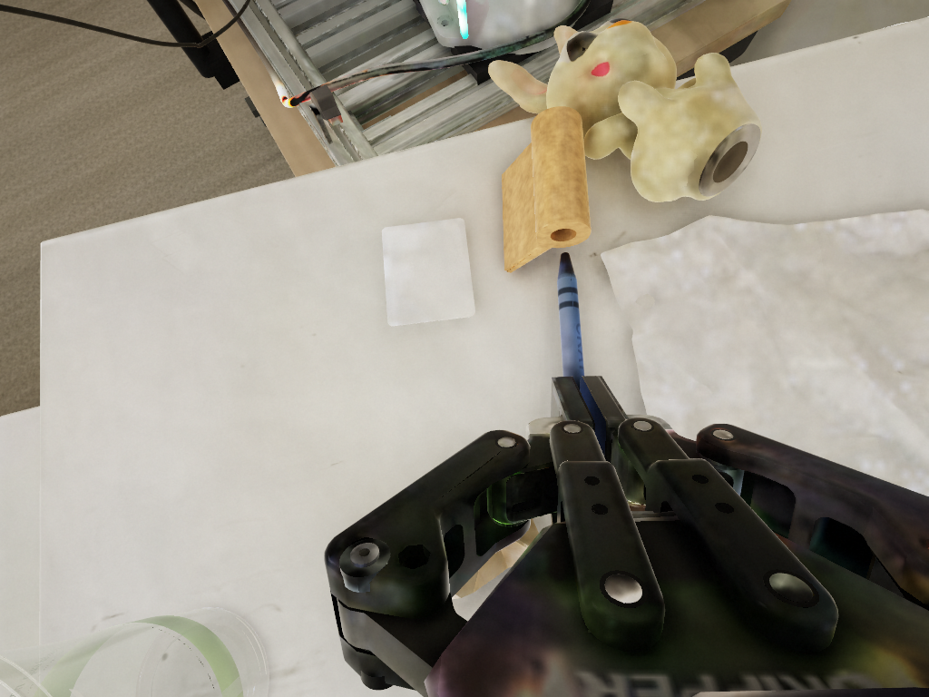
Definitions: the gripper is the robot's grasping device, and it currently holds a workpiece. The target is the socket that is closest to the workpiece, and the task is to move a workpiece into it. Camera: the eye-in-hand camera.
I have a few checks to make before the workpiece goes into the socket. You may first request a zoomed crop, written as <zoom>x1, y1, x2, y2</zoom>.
<zoom>480, 210, 630, 360</zoom>
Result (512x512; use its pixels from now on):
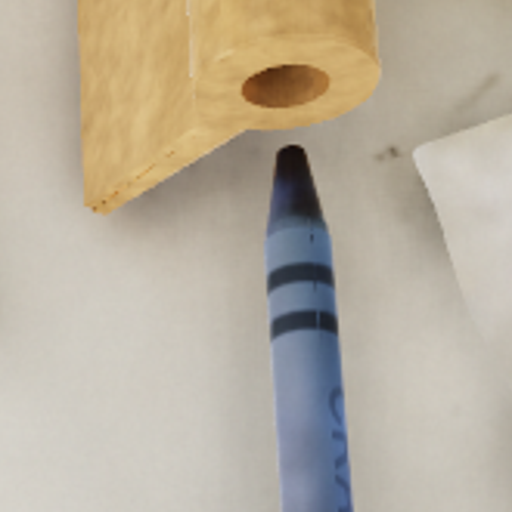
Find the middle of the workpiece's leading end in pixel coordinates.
x=290, y=150
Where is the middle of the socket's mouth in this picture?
x=285, y=86
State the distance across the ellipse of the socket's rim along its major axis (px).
90
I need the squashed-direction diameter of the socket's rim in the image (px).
43
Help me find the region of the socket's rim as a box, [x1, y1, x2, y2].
[240, 64, 330, 108]
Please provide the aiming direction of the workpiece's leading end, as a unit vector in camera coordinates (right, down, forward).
[0.01, -0.94, 0.33]
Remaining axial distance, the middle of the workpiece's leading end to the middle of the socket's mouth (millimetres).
4.0 mm
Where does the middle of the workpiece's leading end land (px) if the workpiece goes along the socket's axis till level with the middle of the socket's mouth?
x=288, y=120
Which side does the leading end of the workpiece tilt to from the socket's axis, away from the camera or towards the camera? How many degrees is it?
4 deg away
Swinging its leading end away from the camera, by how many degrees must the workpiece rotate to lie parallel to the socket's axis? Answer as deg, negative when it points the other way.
-4
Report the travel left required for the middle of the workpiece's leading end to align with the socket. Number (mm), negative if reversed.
0.1
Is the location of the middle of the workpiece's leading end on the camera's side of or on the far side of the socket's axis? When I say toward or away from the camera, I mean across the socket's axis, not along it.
far side
